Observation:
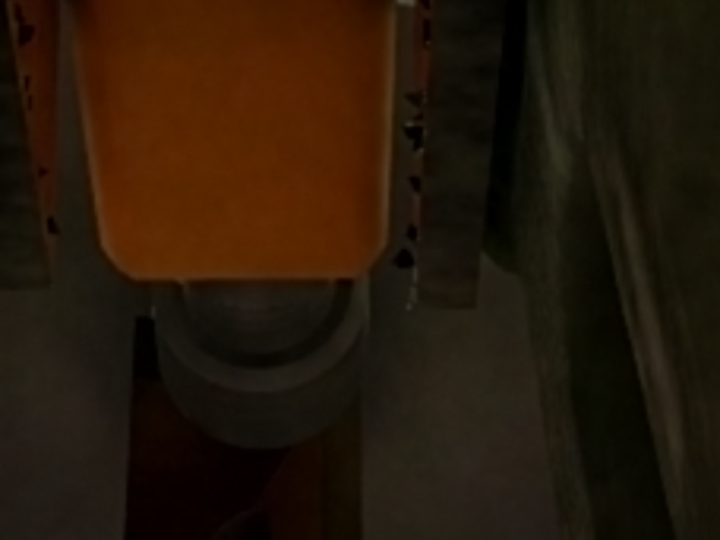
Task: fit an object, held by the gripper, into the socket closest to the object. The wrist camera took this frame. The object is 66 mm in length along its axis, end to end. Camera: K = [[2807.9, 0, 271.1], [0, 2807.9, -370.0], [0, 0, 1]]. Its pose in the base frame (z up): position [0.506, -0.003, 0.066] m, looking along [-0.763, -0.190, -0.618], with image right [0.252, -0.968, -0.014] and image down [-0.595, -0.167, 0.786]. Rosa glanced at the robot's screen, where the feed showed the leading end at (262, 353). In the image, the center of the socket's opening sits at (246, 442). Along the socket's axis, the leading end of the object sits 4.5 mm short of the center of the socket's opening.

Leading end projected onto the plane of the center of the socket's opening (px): (234, 400)
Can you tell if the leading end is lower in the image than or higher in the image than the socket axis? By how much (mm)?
Higher, 1.7 mm
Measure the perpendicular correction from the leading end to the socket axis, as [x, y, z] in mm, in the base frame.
[0.0, -0.5, 1.7]
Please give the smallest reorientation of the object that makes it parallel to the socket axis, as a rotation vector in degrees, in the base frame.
[0, 2, -15]
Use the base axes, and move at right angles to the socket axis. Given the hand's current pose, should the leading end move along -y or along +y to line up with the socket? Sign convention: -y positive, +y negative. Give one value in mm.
0.5
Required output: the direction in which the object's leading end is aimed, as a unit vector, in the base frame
[-0.96, -0.27, -0.02]
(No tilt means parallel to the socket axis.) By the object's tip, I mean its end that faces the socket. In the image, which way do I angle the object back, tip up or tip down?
Tip down
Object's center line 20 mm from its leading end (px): (252, 112)
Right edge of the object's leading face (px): (367, 353)
